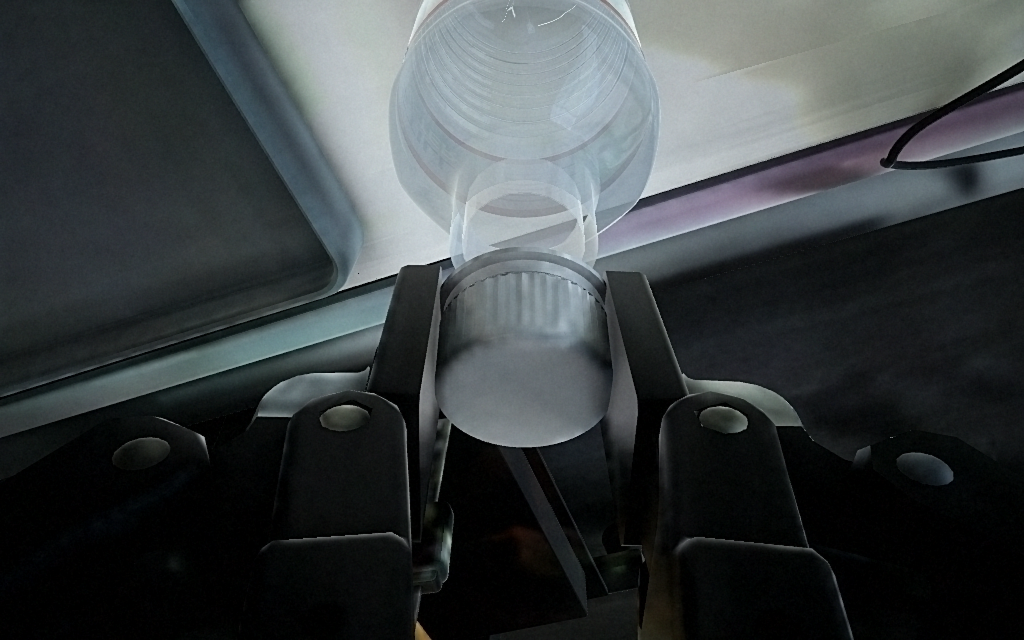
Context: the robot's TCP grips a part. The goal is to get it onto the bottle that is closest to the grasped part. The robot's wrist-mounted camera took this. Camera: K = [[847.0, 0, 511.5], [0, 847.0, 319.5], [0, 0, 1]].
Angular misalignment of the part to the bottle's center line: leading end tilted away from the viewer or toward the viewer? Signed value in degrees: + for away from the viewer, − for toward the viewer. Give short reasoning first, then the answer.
If it were straight, the part would be seen about 37° from end-on
It's seen about 45° from end-on
Its tail end leans 45 - 37 = 8° away from the viewer, so its leading end points toward the viewer
Final answer: -8
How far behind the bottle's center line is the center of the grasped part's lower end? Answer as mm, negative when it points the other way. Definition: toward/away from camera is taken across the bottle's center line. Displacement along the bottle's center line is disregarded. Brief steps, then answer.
Leading end at (524, 313), bottle at (523, 246)
Gap along the axis ≈ 25.9 mm
Pushed straight on, it lands at (524, 224)
Its miss has a component of 22.7 px toward the viewer
Scale that way ≈ 4.79 px/mm
Offset = 22.7 / 4.79 = 4.7 mm
Final answer: -4.7
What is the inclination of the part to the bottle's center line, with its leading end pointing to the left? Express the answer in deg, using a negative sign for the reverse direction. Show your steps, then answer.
Leading end at (524, 313)
10 mm back along its center line: (524, 362)
If it were straight, that would be at (523, 355)
The difference has a component of 0.8 px to the right
At about 6.99 px/mm, that's 0.8 / 6.99 = 0.1 mm
Its tail end leans asin(0.1 / 10) = 1° that way, so its leading end points to the left
Final answer: 1
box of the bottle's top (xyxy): [462, 192, 585, 296]
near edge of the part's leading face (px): (524, 244)
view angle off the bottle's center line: 33 degrees
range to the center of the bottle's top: 15.3 cm
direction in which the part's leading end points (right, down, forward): [0.00, -0.71, 0.70]
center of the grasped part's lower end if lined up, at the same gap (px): (522, 337)
